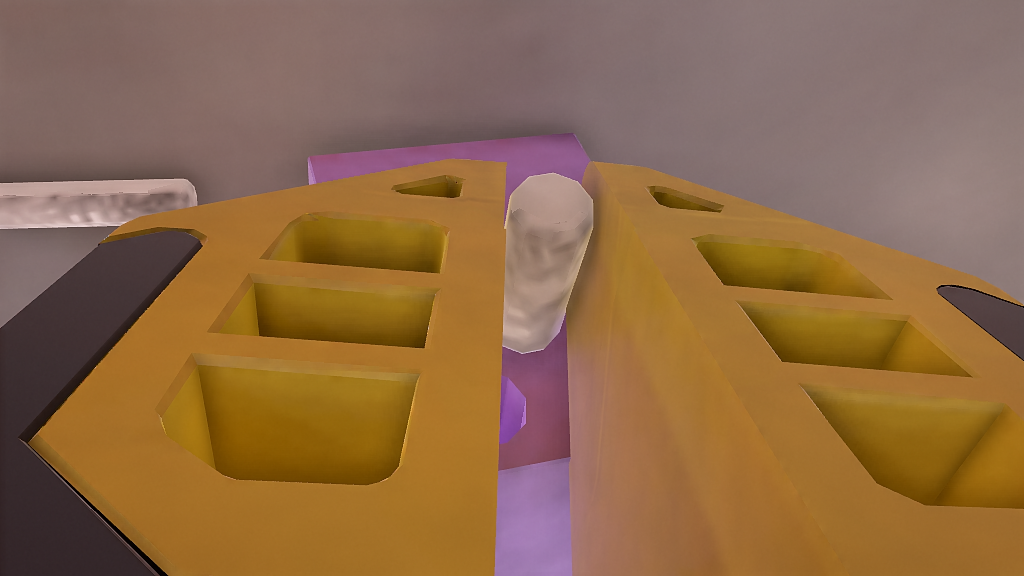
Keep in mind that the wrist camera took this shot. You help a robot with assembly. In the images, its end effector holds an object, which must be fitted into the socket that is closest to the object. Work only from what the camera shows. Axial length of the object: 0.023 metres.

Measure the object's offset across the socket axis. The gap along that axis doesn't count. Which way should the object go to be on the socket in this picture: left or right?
left
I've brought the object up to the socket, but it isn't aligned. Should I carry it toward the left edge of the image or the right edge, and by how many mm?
The left edge, 3.8 mm
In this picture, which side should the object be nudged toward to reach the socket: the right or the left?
It should be nudged toward the left.
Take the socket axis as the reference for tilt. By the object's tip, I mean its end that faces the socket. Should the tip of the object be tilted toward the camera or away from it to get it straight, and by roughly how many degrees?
Toward the camera, 15.2°
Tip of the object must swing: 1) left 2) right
2
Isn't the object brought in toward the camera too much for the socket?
Yes
